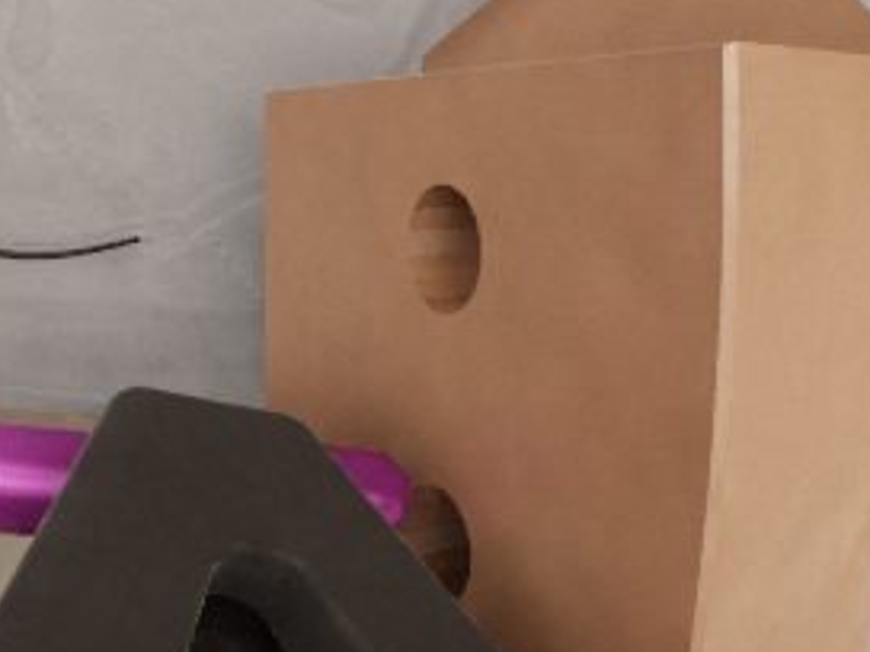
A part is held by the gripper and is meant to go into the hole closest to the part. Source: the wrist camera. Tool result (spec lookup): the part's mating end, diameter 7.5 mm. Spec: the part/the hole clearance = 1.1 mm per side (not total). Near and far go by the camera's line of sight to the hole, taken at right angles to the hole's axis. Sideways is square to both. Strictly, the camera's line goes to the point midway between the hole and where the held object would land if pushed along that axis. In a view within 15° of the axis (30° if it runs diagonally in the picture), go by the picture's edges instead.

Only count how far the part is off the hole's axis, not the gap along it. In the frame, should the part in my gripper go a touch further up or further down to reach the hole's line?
down
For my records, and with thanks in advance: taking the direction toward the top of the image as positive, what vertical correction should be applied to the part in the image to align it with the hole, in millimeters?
-4.5 mm
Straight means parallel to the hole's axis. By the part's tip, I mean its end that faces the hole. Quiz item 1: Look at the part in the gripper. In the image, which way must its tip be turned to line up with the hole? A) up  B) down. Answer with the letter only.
A
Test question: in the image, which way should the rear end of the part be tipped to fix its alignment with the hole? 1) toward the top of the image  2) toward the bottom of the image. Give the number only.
2
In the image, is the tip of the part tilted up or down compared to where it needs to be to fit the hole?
down
